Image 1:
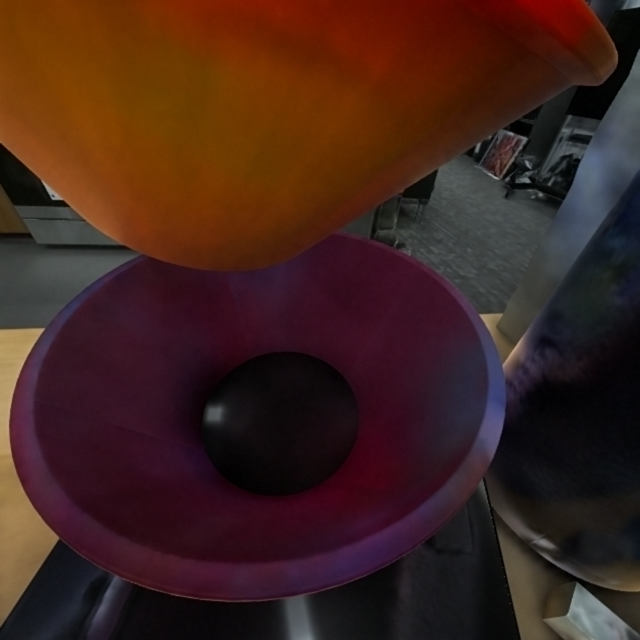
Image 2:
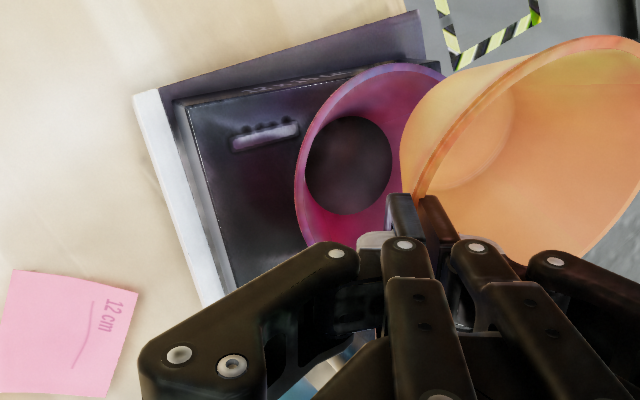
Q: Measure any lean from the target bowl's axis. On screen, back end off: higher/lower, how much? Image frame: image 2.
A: Lower, 21°

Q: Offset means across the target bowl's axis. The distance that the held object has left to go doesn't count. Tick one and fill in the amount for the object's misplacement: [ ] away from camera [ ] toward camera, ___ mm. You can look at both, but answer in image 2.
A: Away from camera, 7.3 mm

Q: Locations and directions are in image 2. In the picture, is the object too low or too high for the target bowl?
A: It's too high in the picture.
